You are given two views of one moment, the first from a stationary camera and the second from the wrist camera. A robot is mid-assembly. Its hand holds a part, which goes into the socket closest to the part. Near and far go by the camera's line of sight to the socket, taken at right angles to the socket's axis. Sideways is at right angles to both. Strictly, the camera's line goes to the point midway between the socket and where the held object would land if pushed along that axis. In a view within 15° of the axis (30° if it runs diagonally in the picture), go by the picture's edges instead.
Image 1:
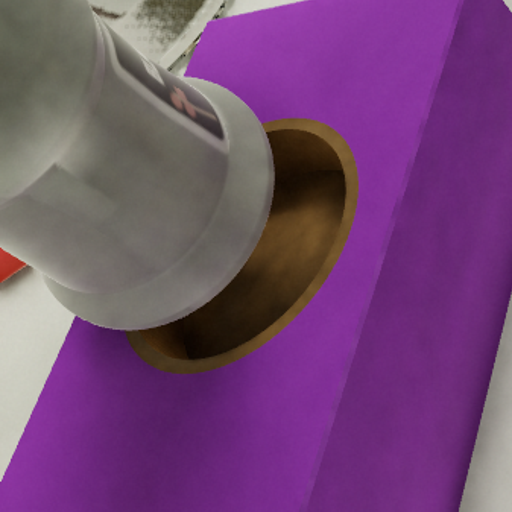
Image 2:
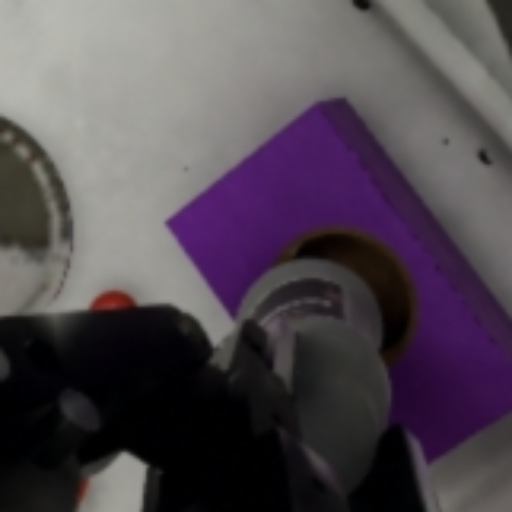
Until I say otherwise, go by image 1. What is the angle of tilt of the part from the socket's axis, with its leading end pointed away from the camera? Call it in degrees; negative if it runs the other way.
17

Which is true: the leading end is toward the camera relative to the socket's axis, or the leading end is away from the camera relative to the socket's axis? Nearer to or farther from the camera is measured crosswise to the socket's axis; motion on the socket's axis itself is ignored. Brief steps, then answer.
Image 1: leading end at x=157, y=203, socket at x=235, y=238
Image 2: leading end at x=309, y=329, socket at x=339, y=304
Let g be the gap along the axis, d the offset away from image 1's camera, and s the offset downward in image 1
s ≈ 3.3 mm
In image 1 it looks 13.6 mm out along the axis: 0.8 g + 0.6 d - 0.01 s = 13.6
In image 2 it looks -2.4 mm across the axis (right is positive): -0.68 d + 0.74 s = -2.4
Solving: g = 11.7 mm, d = 7.1 mm
So: Away

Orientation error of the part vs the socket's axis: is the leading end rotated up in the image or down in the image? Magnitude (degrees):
Up, 3°

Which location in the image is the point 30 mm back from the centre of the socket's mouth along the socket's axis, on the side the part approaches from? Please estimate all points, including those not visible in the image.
x=110, y=139

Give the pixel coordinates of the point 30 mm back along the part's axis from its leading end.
x=42, y=129

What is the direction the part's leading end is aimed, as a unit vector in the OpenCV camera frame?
[0.30, 0.38, 0.88]

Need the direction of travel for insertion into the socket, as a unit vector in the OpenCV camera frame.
[0.48, 0.54, 0.69]

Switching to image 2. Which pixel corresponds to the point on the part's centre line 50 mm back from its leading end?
x=310, y=404

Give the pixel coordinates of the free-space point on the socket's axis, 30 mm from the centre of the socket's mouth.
x=311, y=338

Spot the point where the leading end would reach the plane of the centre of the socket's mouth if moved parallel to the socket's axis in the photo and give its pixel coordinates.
x=320, y=316

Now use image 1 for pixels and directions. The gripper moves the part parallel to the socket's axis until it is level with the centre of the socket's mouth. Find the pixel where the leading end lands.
x=203, y=238

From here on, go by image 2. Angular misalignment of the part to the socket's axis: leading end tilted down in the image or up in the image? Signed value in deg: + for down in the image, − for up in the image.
0
